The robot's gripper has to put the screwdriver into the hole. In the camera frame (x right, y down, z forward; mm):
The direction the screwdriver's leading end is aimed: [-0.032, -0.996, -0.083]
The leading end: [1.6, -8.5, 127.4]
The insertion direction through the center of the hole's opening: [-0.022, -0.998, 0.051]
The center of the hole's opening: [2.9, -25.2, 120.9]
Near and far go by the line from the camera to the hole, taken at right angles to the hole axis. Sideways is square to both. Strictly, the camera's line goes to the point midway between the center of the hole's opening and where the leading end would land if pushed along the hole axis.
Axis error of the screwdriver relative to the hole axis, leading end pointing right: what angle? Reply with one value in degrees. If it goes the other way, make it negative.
0

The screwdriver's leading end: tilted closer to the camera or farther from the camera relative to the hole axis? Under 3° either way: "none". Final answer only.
closer

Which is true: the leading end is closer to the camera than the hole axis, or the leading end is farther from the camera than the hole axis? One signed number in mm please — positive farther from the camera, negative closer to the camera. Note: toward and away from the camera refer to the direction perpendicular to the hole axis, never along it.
7

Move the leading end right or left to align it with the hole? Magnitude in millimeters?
2 mm right
